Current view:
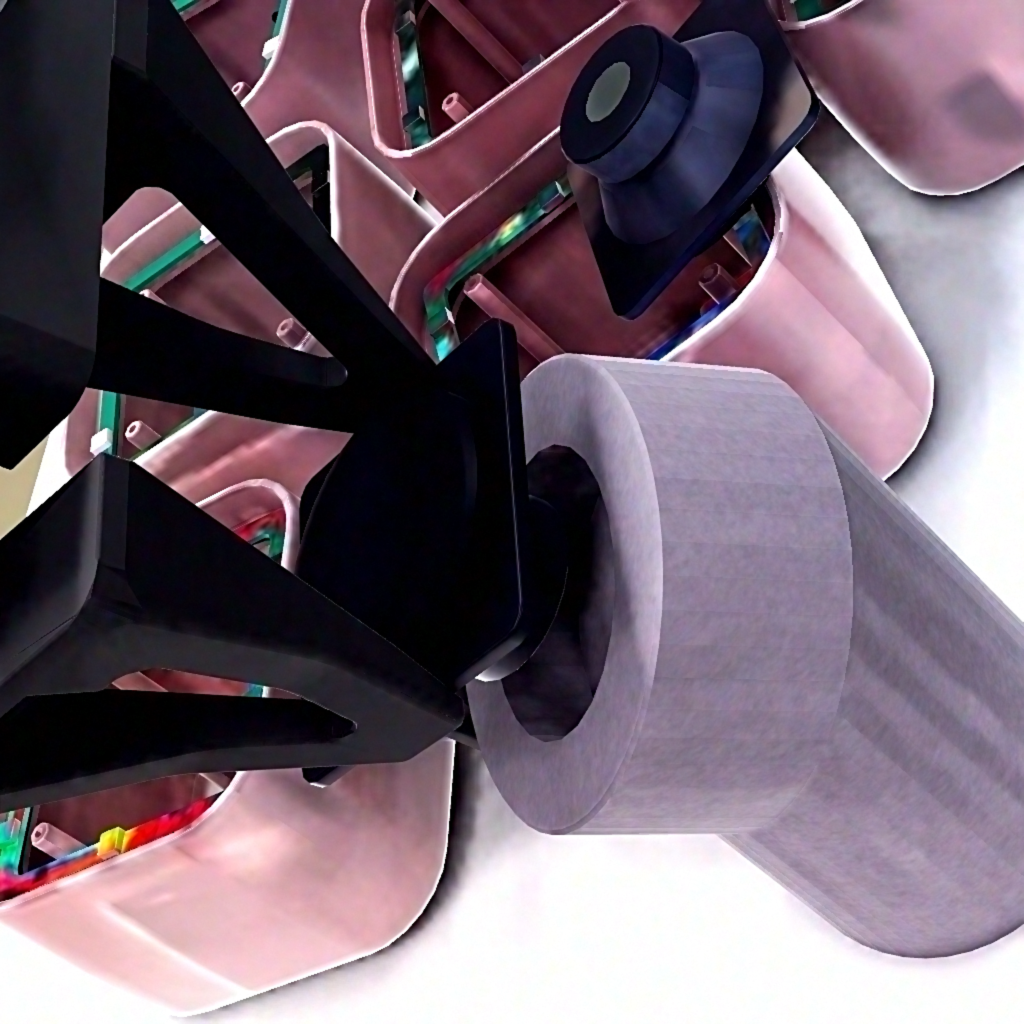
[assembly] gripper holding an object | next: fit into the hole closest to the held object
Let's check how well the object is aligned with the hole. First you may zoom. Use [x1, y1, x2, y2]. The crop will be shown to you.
[190, 400, 760, 970]
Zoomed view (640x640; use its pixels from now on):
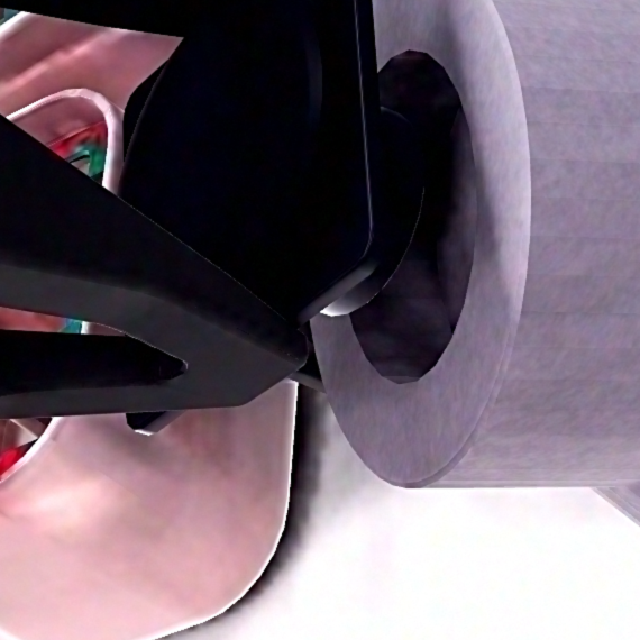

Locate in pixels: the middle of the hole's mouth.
[403, 216]

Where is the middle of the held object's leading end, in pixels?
[362, 213]

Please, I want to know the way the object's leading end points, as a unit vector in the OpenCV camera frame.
[0.80, 0.30, 0.52]

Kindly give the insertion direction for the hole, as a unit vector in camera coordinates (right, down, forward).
[0.92, 0.05, 0.40]

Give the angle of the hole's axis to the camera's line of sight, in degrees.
66

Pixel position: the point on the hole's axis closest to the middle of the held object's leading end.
[363, 214]

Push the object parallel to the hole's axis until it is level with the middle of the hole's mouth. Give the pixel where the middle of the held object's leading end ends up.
[403, 215]

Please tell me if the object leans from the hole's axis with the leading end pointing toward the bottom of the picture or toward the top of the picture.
down

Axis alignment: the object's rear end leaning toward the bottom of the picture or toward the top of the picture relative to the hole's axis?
up

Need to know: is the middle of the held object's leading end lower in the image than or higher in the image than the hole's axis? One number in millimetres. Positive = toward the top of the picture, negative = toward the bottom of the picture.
0.2

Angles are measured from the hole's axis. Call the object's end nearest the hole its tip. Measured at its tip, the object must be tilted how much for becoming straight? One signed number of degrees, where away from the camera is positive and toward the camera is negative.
-10°

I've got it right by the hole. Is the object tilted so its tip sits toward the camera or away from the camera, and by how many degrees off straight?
Tip away from the camera, 10°

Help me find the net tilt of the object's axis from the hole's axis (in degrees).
18
